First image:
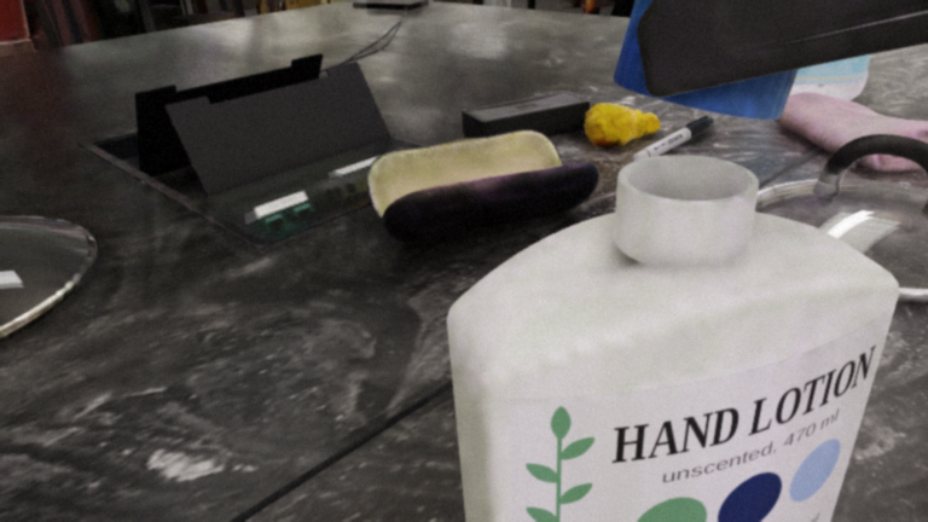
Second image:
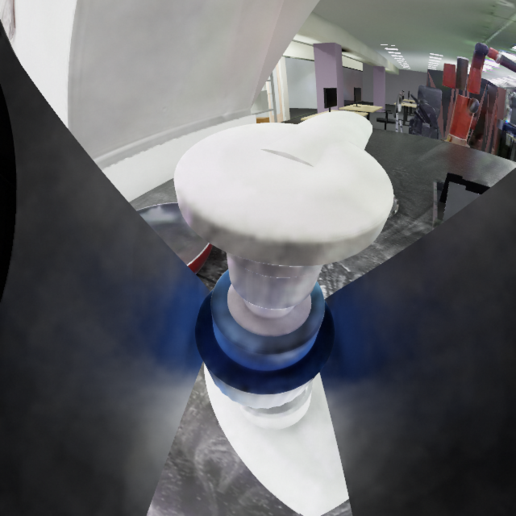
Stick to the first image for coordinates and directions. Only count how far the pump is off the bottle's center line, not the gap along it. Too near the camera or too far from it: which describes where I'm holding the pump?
Too near the camera.
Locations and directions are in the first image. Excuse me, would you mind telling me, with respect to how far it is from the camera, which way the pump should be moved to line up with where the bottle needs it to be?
Farther from the camera
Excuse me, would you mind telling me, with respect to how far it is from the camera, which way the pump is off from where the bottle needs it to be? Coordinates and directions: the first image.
Too near the camera
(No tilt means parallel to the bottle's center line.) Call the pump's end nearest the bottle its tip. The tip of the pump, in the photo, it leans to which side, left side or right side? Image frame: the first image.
left
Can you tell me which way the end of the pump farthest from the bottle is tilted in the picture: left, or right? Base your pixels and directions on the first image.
Right
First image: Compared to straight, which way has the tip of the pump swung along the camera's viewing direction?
Toward the camera
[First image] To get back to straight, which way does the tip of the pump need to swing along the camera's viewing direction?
Away from the camera
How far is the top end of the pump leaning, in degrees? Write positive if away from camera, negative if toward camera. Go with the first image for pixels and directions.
+9.1°
